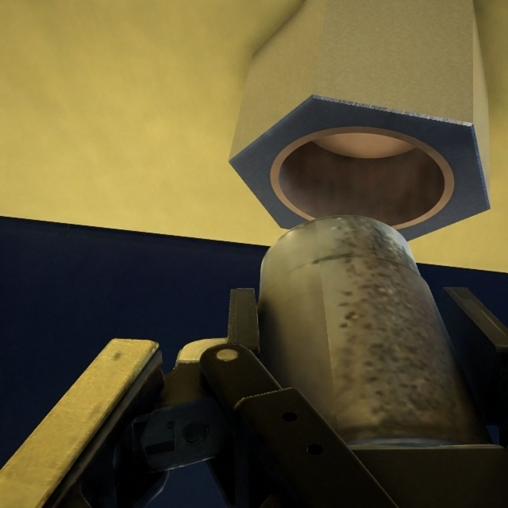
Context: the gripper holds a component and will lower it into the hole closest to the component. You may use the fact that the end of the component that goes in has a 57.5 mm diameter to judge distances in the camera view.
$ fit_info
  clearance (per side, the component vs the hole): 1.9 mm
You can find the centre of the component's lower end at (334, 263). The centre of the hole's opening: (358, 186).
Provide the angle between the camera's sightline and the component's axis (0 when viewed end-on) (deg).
52

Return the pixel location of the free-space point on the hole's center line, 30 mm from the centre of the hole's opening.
(351, 258)

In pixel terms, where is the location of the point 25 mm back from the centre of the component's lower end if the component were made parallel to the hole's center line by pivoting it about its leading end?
(325, 336)

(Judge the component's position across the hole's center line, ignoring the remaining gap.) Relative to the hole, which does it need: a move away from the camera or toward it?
away

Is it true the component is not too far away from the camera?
Yes

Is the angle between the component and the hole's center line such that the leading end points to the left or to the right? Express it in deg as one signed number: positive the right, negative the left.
-12

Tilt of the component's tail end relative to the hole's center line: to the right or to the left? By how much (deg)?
12 degrees right

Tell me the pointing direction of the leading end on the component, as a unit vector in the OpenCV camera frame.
[-0.02, -0.77, 0.64]

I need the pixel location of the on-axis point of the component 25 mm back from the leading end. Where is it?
(343, 329)

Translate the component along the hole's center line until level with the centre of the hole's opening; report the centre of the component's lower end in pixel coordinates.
(345, 169)

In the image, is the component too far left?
Yes

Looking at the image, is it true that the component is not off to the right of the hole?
Yes

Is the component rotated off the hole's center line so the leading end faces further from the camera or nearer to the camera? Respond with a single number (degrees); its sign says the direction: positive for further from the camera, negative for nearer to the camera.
12
